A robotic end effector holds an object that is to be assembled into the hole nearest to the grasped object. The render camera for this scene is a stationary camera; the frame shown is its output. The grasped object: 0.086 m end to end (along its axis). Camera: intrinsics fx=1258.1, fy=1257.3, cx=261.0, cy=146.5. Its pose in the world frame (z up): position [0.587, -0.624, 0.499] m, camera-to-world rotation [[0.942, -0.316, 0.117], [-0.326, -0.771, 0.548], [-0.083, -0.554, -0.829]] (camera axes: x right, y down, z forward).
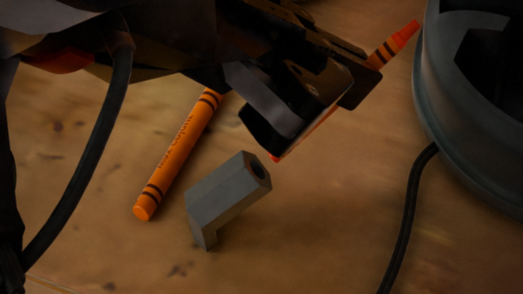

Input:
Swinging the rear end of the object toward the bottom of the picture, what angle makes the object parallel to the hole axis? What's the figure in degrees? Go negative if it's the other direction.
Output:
6.5

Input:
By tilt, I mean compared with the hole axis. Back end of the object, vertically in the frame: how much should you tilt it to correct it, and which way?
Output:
6.5°, down

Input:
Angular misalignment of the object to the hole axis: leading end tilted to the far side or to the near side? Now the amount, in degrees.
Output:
near side, 6.0°

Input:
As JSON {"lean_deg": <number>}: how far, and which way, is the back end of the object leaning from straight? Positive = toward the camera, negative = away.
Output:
{"lean_deg": -6.0}

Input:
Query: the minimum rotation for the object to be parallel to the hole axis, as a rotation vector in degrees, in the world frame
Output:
[5, -1, -7]

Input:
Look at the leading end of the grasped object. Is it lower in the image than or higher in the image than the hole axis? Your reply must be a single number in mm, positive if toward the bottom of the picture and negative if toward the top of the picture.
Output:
-1

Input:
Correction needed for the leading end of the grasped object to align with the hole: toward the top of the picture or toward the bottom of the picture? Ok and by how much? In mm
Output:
down, 1 mm

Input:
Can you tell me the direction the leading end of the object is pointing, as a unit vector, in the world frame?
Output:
[-0.86, -0.15, -0.50]
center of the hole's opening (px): [257, 169]
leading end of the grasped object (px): [271, 157]
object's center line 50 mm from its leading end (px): [355, 80]
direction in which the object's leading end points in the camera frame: [-0.71, 0.66, 0.23]
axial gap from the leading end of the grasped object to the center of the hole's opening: 9 mm
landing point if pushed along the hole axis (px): [256, 168]
